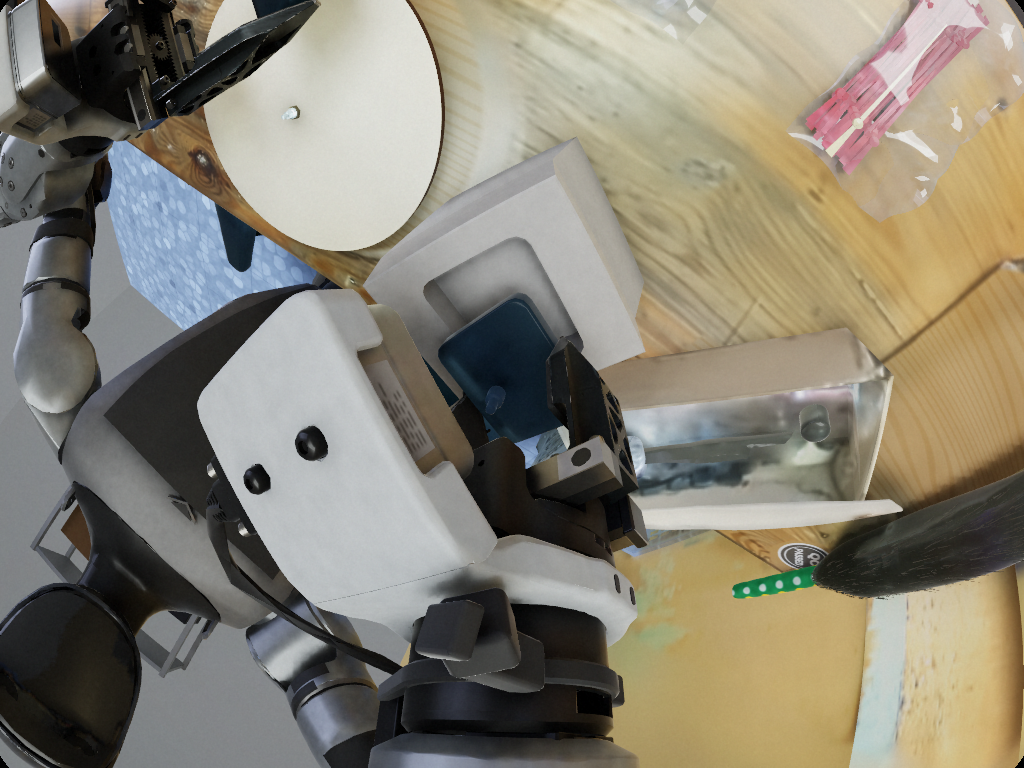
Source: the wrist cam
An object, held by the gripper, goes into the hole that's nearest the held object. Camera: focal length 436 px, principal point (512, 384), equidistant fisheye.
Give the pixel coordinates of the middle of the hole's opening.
(507, 318)
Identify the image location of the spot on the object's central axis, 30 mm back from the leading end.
(508, 403)
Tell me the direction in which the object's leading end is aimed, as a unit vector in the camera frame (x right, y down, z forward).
[0.16, -0.44, 0.89]
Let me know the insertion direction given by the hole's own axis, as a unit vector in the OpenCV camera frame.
[0.05, -0.66, 0.75]
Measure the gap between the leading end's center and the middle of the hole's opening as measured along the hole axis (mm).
11.5 mm
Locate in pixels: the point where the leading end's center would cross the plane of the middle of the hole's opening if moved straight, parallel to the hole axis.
(520, 354)
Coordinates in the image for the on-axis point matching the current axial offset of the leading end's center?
(506, 334)
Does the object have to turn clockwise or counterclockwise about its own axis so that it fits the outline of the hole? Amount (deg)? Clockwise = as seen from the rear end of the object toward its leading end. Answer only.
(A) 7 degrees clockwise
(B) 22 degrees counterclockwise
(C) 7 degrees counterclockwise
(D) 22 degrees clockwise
A
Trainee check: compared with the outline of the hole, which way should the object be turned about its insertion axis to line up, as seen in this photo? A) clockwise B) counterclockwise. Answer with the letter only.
A
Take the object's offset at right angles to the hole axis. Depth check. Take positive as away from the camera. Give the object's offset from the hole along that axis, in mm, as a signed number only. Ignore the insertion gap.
+19.1
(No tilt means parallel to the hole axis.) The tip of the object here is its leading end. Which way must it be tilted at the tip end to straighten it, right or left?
left
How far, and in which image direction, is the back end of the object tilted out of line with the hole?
7° to the left
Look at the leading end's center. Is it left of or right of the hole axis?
right
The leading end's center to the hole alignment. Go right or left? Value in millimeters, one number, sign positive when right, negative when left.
-6.7
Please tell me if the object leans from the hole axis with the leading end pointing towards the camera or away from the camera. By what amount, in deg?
away, 15 degrees
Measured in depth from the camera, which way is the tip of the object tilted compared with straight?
Away from the camera
